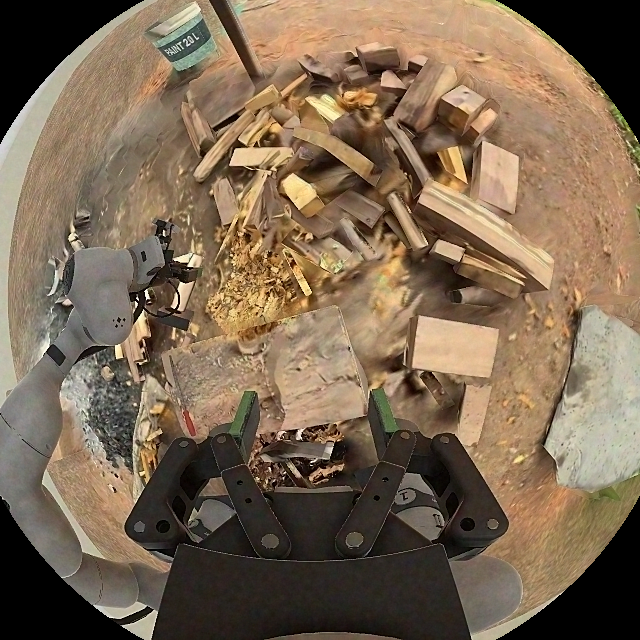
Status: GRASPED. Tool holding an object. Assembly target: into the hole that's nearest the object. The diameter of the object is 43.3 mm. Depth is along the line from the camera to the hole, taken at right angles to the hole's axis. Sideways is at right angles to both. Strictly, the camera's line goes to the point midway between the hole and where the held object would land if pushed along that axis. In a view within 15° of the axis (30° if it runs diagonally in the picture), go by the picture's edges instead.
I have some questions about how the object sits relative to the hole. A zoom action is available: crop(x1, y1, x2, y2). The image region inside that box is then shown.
crop(130, 240, 230, 340)
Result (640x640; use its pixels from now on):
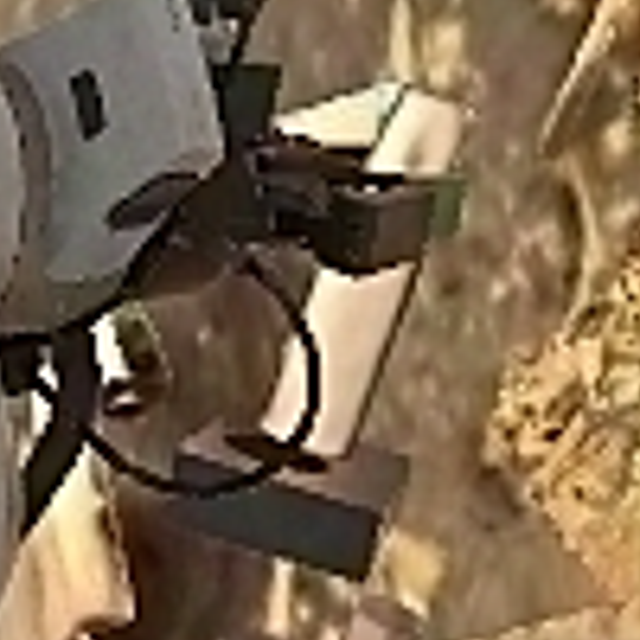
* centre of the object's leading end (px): [304, 441]
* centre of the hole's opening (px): [277, 453]
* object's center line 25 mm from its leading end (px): [325, 384]
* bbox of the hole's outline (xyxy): [222, 433, 331, 473]
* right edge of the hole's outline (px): [331, 468]
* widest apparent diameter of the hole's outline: 112 px
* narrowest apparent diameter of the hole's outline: 26 px
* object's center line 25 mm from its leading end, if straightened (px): [320, 383]
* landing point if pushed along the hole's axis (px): [298, 464]
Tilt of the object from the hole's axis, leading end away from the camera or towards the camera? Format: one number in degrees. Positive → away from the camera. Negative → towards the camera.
-3
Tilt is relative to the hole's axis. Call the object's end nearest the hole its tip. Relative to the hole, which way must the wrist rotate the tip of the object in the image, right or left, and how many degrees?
Right, 5 degrees
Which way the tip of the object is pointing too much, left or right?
It points too much to the left.
